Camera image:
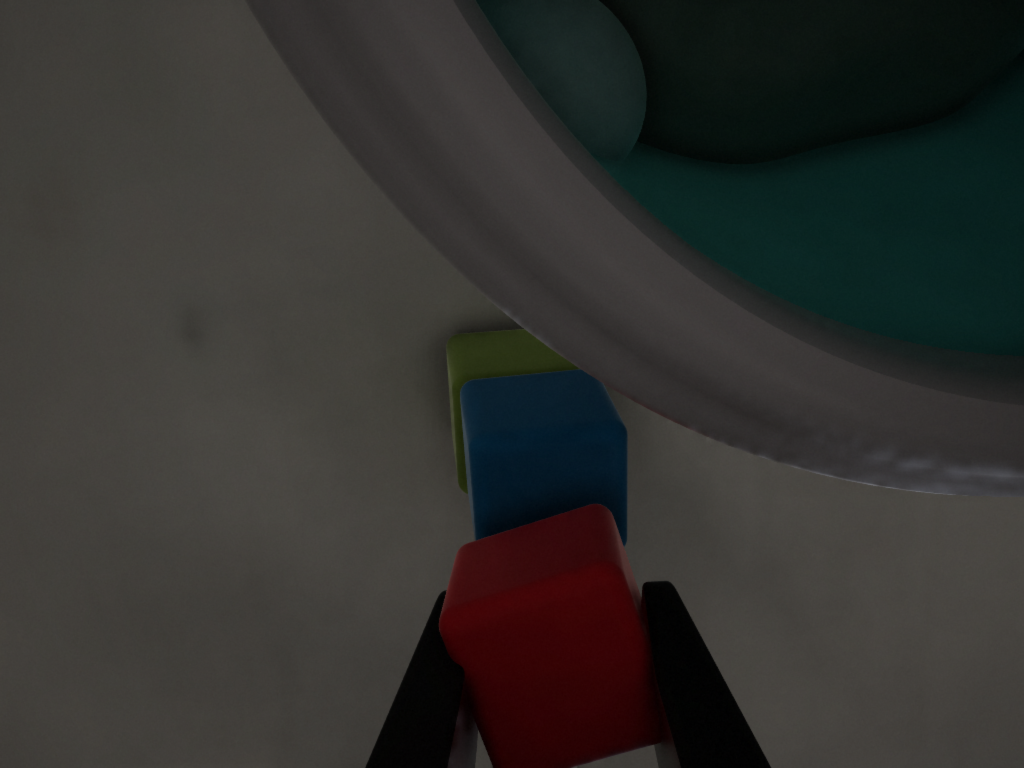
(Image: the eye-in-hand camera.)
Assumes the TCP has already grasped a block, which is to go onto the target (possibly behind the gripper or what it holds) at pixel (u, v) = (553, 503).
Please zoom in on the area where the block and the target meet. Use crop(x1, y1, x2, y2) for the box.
crop(300, 318, 750, 768)
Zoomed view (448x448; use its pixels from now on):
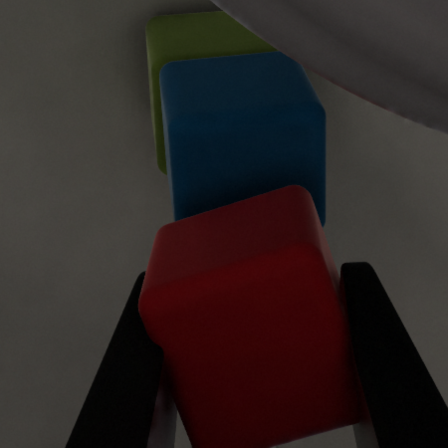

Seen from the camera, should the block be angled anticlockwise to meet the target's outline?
No

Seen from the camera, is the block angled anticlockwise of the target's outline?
Yes

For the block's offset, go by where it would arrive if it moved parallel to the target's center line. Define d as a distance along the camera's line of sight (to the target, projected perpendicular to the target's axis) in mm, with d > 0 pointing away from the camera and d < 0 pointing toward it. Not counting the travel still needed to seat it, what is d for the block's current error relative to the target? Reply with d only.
7.3

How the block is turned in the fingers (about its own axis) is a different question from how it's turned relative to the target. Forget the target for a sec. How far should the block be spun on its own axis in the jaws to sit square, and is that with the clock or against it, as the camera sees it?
15.4 degrees with the clock

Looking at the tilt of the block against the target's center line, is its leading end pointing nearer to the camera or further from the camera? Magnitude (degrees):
14.1 degrees further

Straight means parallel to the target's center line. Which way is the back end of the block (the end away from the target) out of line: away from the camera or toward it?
Toward it

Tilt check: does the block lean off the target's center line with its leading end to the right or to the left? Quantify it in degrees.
5.8 degrees right

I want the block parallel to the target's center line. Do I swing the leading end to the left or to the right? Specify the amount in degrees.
5.8 degrees left

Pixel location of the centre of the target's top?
(251, 184)

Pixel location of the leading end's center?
(255, 275)

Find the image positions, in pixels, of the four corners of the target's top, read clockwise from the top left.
(171, 126), (326, 111), (325, 237), (180, 252)

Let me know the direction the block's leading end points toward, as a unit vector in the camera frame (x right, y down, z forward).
[0.04, -0.21, 0.98]

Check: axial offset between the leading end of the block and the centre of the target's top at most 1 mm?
no

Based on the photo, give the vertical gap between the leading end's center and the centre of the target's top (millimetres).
14.0

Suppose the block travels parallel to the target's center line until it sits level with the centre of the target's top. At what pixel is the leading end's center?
(241, 224)

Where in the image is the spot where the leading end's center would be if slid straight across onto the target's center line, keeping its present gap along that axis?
(266, 232)
